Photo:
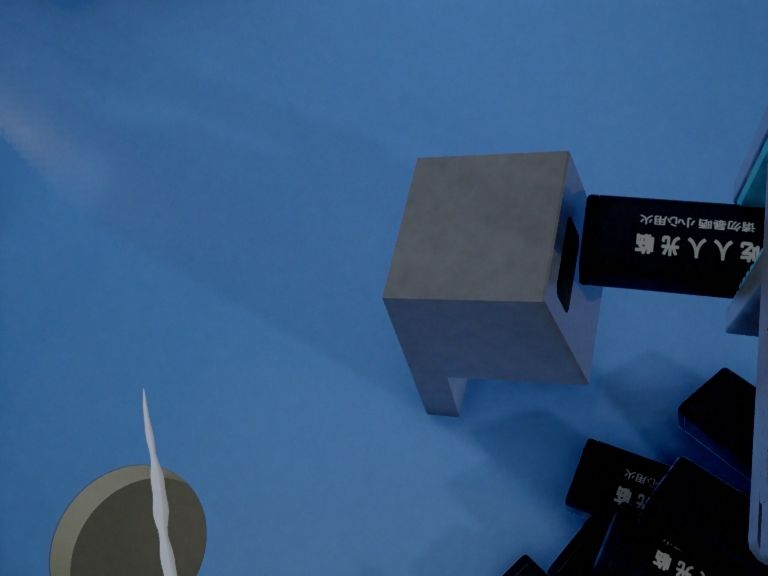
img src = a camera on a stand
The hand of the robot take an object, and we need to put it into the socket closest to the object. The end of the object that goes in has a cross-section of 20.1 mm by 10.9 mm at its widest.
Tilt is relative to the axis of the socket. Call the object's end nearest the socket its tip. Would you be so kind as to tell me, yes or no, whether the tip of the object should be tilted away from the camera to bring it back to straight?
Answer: Yes
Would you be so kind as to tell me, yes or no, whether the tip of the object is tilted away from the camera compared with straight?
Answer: No
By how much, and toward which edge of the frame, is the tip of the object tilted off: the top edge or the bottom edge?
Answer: 5° toward the top edge
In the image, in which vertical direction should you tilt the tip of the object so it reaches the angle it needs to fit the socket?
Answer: Down
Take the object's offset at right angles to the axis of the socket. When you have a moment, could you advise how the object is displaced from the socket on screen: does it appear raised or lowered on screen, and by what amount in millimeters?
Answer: Raised, 5.9 mm
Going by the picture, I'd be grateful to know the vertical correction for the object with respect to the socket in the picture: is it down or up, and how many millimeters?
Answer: Down, 5.9 mm
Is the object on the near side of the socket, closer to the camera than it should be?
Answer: No
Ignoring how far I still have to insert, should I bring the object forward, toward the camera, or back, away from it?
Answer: I should bring it forward.
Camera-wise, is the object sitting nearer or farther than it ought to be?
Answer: farther
